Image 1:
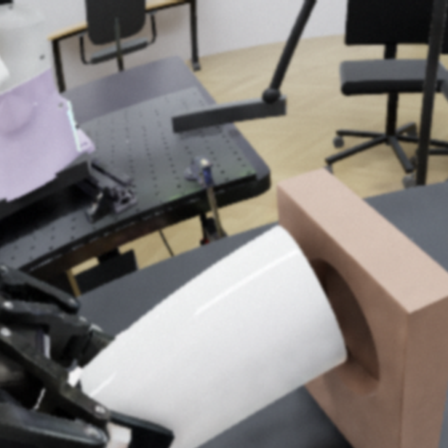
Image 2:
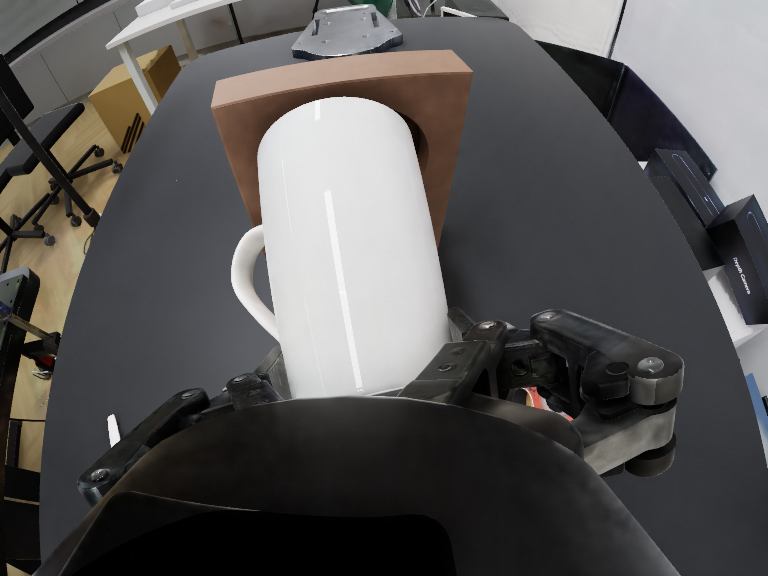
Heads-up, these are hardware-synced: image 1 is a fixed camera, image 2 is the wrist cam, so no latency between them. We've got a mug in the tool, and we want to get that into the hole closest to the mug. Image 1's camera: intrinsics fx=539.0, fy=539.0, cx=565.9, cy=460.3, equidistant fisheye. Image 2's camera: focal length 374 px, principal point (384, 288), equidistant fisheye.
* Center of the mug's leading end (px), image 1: (310, 294)
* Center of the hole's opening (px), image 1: (337, 329)
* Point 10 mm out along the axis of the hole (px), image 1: (322, 336)
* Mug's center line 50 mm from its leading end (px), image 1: (231, 341)
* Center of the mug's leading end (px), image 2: (335, 154)
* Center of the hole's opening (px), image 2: (361, 167)
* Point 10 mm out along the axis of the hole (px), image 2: (364, 178)
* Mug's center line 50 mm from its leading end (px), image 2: (348, 232)
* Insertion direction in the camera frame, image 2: [-0.25, -0.83, 0.50]
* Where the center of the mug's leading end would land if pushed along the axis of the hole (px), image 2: (333, 146)
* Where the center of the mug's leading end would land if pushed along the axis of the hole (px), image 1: (323, 288)
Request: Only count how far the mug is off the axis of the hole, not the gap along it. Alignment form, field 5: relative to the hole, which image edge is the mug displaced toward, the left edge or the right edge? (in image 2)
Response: Left edge
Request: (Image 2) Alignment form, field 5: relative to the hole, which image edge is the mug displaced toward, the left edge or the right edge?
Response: Left edge
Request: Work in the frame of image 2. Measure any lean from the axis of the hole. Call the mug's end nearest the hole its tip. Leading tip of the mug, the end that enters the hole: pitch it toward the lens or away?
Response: Away
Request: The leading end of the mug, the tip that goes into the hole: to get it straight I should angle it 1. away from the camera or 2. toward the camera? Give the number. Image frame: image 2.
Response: 1
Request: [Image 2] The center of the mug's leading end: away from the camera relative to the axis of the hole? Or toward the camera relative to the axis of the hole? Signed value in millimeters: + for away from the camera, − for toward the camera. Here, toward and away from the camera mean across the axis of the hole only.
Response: -22.2
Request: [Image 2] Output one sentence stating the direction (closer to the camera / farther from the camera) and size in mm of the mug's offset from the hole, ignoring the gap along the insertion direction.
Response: The mug is 22.2 mm closer to the camera.
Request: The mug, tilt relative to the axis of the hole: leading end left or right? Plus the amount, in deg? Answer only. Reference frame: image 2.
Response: Right, 5°
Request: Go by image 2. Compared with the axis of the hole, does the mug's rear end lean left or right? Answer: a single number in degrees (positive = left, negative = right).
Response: 5
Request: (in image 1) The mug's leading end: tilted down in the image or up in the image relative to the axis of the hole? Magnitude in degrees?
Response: Up, 5°
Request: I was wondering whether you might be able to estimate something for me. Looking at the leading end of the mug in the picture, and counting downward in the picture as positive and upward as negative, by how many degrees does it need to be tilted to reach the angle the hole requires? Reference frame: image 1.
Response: +5°
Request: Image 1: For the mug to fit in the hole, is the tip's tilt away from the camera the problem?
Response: No
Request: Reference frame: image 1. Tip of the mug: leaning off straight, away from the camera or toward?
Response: Toward
